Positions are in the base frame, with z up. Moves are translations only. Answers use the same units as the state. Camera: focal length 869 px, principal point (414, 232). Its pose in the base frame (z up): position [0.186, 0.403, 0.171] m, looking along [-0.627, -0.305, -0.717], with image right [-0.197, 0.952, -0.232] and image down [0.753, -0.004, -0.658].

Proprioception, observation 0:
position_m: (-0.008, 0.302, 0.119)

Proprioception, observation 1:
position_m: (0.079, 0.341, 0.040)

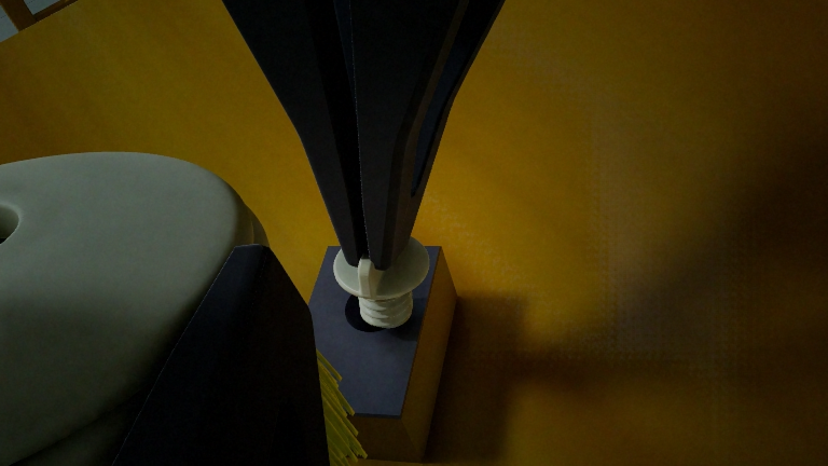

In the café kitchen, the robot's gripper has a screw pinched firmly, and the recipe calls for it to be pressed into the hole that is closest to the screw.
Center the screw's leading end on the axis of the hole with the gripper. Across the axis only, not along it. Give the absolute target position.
(0.075, 0.337, 0.040)

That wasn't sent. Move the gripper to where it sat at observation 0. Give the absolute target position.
(-0.008, 0.302, 0.119)
